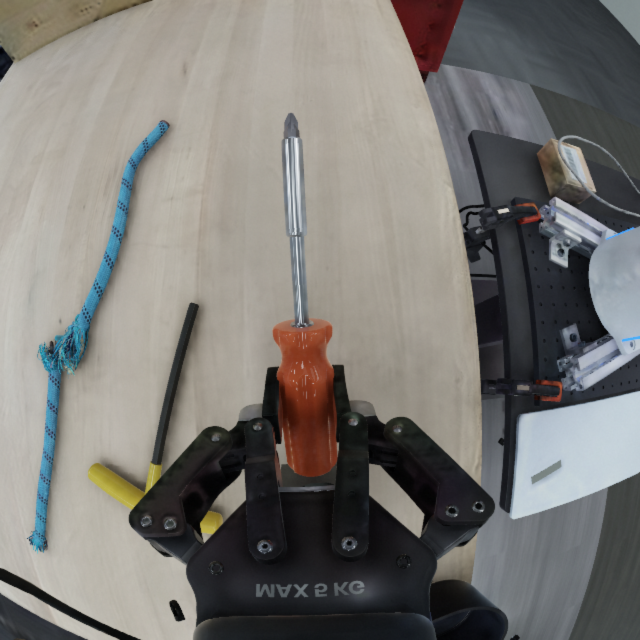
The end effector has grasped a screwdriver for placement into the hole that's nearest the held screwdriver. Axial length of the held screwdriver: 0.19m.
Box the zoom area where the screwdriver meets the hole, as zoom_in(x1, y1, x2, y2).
zoom_in(160, 270, 450, 560)
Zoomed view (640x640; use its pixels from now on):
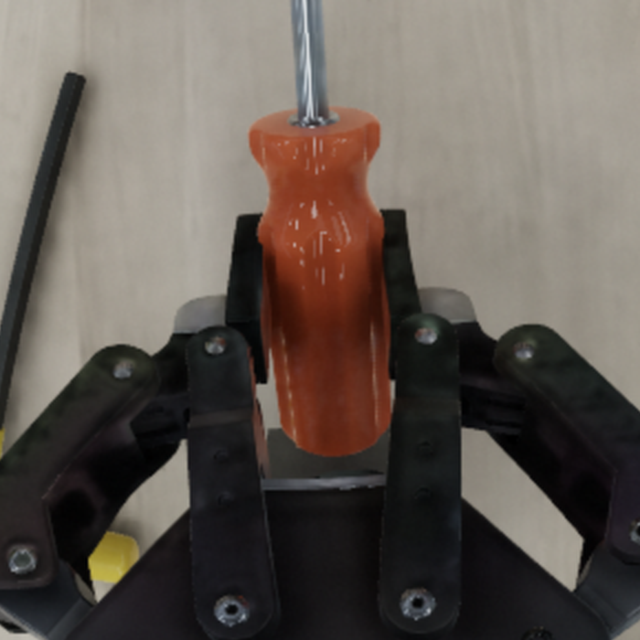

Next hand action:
Shift the screwdriver 1.4 mm to the right and 20.1 mm toward the viewer. Then push it straight in.
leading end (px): (336, 428)
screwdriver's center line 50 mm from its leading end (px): (323, 264)
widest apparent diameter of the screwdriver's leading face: 99 px
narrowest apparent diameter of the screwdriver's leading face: 59 px
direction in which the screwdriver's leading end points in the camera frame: [0.05, 0.97, 0.24]
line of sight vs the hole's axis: 45 degrees
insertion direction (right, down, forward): [0.07, 0.97, 0.25]
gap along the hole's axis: 10.8 mm
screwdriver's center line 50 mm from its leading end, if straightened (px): (320, 265)
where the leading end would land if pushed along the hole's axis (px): (339, 457)
